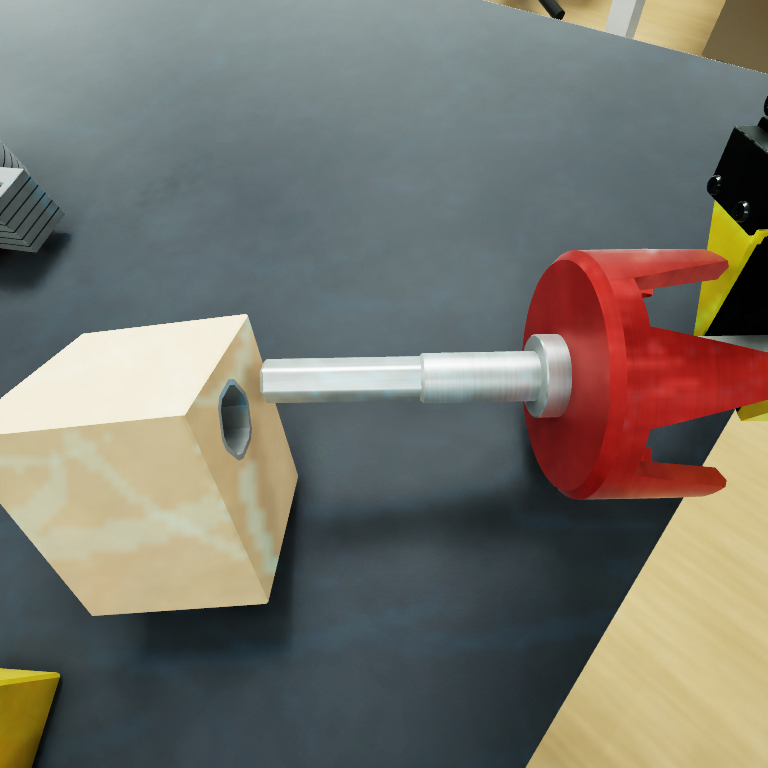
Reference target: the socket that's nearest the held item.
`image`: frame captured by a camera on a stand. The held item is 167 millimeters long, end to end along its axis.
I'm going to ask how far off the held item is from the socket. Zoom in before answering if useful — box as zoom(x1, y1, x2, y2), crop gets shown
zoom(150, 240, 420, 510)
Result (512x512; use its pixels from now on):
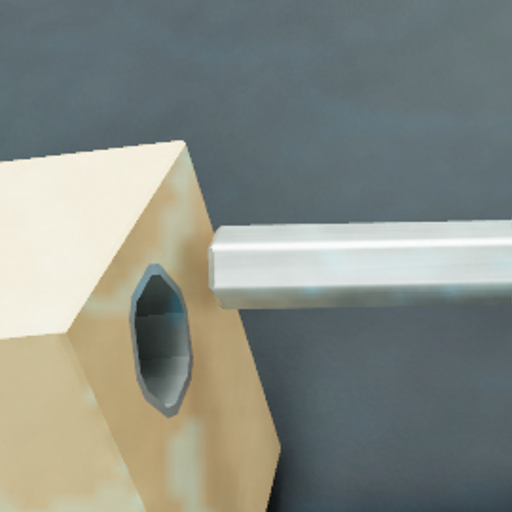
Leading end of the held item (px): [217, 267]
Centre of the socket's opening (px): [163, 340]
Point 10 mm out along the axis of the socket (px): [245, 331]
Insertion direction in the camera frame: [-0.99, 0.11, 0.08]
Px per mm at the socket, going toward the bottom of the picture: 8.4
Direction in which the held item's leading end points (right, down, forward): [-1.00, 0.02, 0.00]
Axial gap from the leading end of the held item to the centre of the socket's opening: 5.0 mm
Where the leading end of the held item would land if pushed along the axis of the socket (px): [179, 271]
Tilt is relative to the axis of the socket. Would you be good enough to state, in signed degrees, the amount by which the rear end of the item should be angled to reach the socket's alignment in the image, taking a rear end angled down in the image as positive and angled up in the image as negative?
-5°
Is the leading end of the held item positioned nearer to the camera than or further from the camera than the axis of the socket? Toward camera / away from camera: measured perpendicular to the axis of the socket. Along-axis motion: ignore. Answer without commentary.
Further
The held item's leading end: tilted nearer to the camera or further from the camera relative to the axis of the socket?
Nearer
